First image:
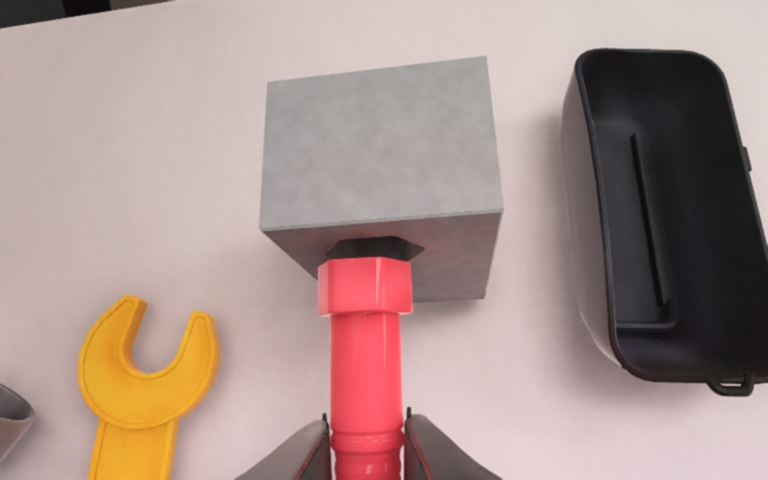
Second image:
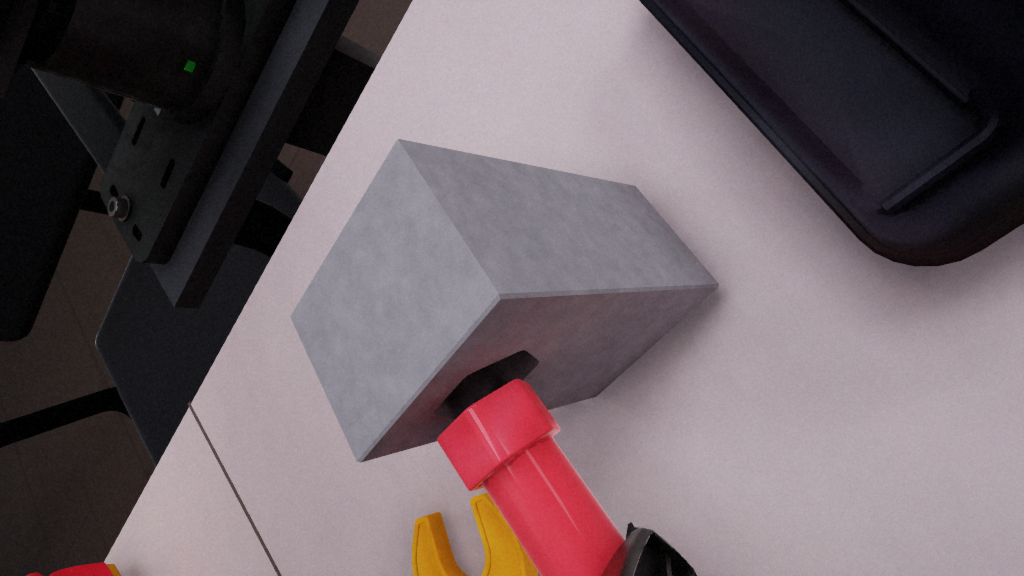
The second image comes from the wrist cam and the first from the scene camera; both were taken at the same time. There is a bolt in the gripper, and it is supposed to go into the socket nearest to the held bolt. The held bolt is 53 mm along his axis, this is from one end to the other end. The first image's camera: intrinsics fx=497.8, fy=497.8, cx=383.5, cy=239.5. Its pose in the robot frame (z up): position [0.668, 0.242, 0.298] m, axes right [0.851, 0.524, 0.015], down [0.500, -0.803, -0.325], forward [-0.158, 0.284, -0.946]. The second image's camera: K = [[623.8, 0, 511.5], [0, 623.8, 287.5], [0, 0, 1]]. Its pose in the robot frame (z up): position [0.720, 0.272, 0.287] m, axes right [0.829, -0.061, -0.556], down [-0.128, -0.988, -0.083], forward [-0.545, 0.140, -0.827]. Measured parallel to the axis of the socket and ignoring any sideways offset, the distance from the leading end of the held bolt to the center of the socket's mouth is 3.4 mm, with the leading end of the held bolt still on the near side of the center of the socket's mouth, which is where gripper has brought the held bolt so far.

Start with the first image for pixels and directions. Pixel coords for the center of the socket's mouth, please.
(375, 252)

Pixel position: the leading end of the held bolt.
(363, 264)

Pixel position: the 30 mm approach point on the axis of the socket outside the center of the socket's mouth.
(378, 390)

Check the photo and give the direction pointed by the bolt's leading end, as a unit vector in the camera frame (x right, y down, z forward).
[-0.03, -0.98, 0.21]

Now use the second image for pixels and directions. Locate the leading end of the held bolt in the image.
(483, 409)

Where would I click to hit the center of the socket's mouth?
(488, 386)

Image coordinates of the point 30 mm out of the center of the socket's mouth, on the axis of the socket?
(575, 532)

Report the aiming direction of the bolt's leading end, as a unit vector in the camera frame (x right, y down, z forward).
[-0.57, -0.76, 0.32]

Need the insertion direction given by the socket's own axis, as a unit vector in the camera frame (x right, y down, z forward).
[-0.51, -0.76, 0.42]

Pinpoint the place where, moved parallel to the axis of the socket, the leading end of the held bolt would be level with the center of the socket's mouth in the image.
(474, 394)

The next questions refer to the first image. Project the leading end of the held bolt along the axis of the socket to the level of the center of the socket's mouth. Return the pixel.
(363, 250)

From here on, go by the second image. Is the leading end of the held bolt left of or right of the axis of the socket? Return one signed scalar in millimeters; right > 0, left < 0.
-3

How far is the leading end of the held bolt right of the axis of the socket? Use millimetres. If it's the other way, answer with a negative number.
-3

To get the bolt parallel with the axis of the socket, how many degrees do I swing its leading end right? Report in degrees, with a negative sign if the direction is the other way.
4

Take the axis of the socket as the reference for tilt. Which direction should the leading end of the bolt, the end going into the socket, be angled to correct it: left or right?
right

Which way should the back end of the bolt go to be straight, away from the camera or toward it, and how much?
Toward the camera, 6 degrees.

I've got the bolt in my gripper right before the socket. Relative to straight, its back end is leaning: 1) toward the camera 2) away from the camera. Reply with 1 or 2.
2

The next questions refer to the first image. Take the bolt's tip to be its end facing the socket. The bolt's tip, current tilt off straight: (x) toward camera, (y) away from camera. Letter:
x

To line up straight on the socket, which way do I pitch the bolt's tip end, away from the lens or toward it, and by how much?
Away from the lens, 7°
